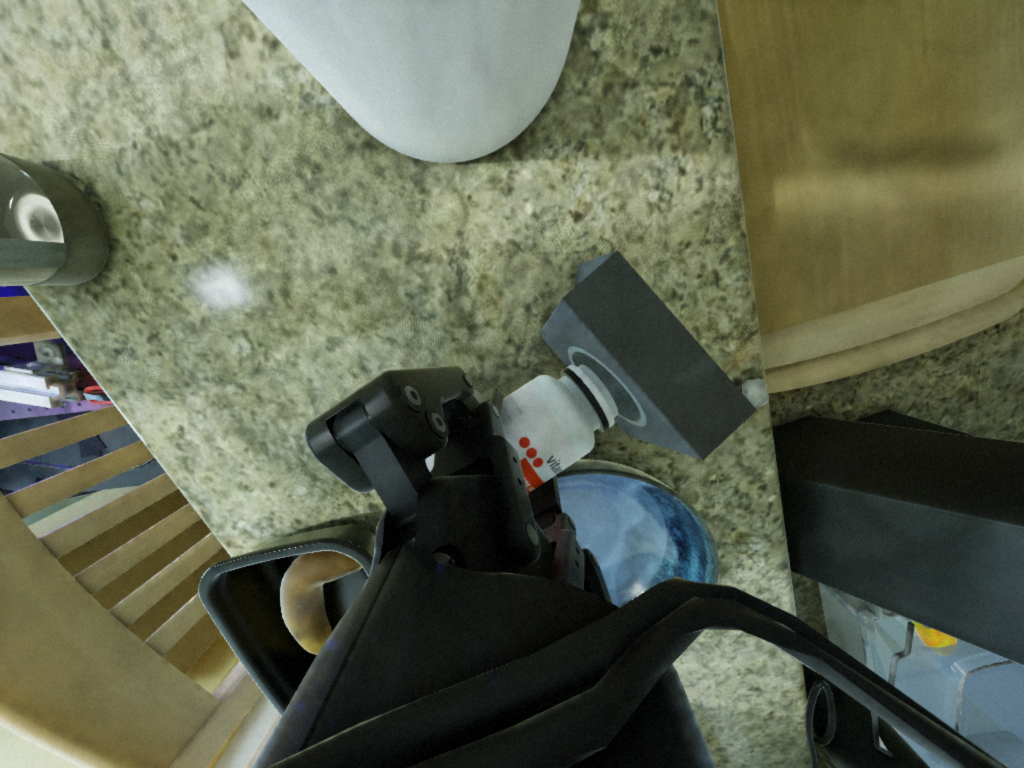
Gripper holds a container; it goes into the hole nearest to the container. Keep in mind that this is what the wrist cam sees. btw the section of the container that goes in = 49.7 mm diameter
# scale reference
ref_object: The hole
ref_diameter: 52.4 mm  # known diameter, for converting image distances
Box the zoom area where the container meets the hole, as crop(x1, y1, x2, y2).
crop(480, 270, 690, 480)
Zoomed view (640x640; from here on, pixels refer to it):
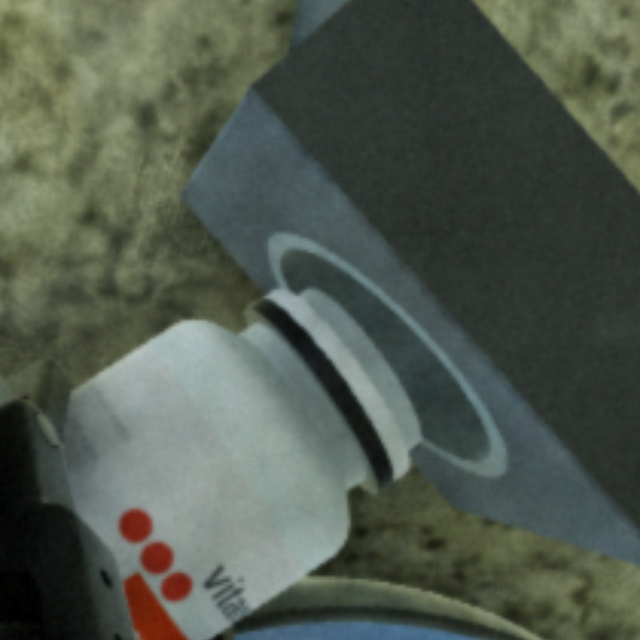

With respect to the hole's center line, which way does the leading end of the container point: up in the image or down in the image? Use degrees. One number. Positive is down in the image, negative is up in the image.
8.1

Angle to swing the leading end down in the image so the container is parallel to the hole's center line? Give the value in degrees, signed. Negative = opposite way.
-8.1
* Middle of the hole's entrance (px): x=378, y=355
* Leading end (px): x=360, y=366
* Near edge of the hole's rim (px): x=410, y=327
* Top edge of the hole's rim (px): x=281, y=255
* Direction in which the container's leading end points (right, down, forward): [0.83, -0.55, 0.02]
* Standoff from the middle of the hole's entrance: 4.6 mm
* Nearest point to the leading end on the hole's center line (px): x=360, y=371
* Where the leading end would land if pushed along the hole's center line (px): x=378, y=349
